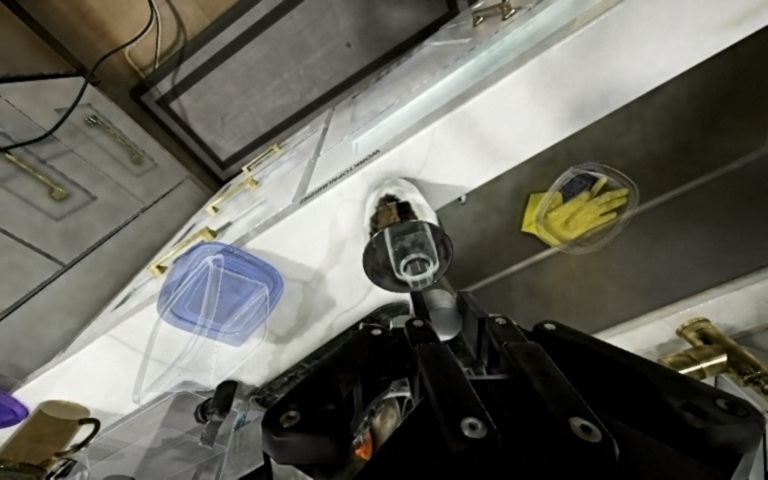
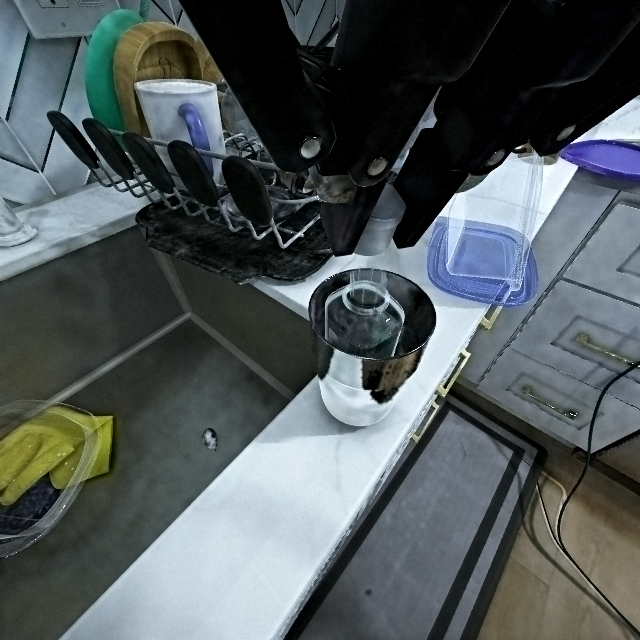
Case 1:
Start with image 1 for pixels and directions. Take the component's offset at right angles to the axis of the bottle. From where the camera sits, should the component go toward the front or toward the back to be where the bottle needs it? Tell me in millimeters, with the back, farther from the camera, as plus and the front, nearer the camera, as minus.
-1.8 mm
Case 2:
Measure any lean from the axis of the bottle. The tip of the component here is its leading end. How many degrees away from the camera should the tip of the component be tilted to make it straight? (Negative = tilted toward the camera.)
-14.3°
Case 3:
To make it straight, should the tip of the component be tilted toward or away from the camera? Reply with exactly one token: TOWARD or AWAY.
TOWARD
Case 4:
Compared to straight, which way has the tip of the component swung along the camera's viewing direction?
Away from the camera
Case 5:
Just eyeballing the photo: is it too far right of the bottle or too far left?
It's too far right.
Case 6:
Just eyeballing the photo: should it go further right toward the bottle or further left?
It should go further left.
